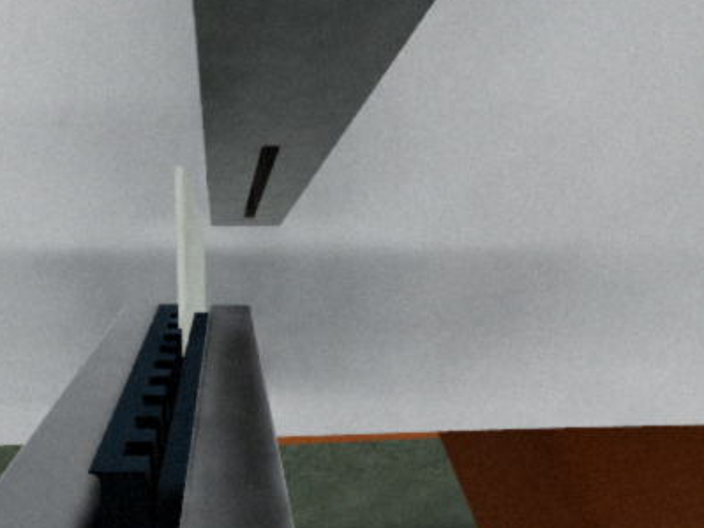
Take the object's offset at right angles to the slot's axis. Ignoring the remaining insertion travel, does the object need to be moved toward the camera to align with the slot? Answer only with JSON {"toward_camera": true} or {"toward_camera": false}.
{"toward_camera": true}
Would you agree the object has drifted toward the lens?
No
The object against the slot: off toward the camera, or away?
away
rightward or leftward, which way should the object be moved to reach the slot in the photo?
rightward
